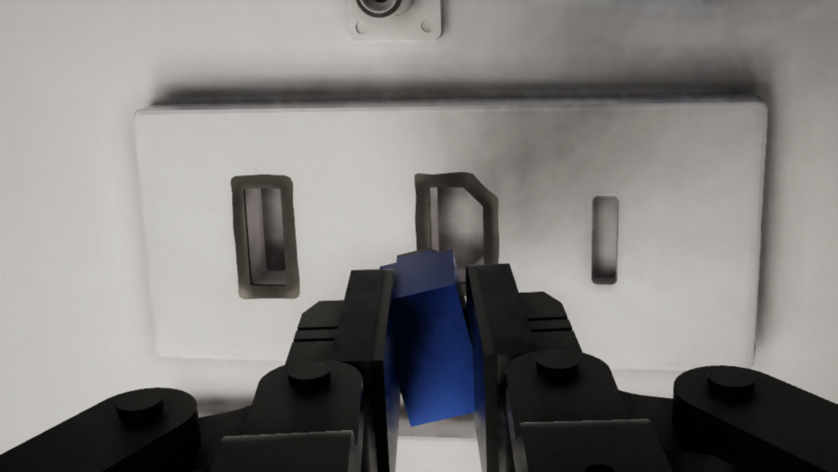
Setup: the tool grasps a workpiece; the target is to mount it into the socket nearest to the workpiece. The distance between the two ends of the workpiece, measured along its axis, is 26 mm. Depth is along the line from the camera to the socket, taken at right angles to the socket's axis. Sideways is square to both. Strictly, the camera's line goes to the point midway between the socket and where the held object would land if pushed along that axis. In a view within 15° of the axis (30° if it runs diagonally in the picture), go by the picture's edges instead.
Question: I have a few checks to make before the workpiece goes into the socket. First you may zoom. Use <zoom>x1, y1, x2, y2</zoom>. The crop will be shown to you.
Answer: <zoom>290, 140, 590, 440</zoom>
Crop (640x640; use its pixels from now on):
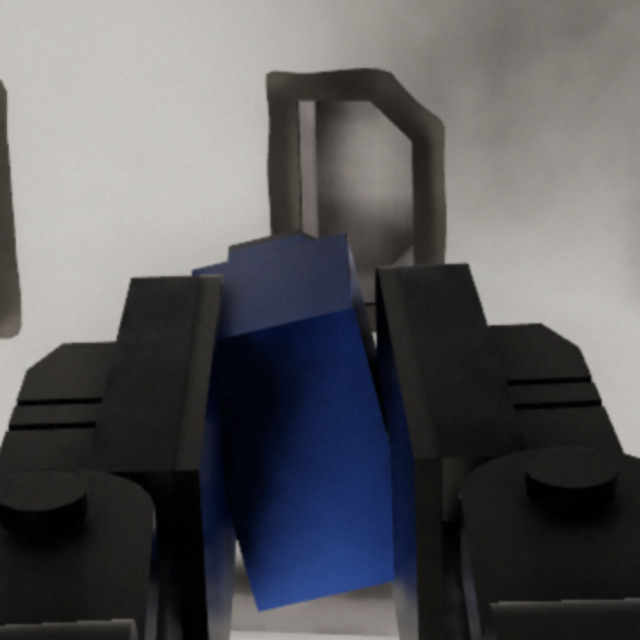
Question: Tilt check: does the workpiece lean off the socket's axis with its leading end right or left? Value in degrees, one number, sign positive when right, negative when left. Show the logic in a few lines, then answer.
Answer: Leading end at (300, 327)
20 mm back along its center line: (303, 426)
If it were straight, that would be at (263, 409)
The difference has a component of 44.2 px right
At about 13.86 px/mm, that's 44.2 / 13.86 = 3.2 mm
Its rear end leans asin(3.2 / 20) = 9° that way, so its leading end points left
Answer: -9
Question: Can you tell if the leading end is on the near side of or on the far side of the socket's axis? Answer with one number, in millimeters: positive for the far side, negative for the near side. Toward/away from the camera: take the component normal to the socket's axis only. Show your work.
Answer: Leading end at (300, 327), socket at (355, 206)
Gap along the axis ≈ 15.8 mm
Pushed straight in, it lands at (324, 274)
Its miss has a component of 74.7 px to the far side
Scale that way ≈ 10.91 px/mm
Offset = 74.7 / 10.91 = 6.8 mm
Answer: 6.8
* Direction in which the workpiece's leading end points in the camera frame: [0.00, -0.30, 0.95]
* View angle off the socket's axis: 15 degrees
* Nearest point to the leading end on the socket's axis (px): (333, 253)
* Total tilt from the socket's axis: 9 degrees
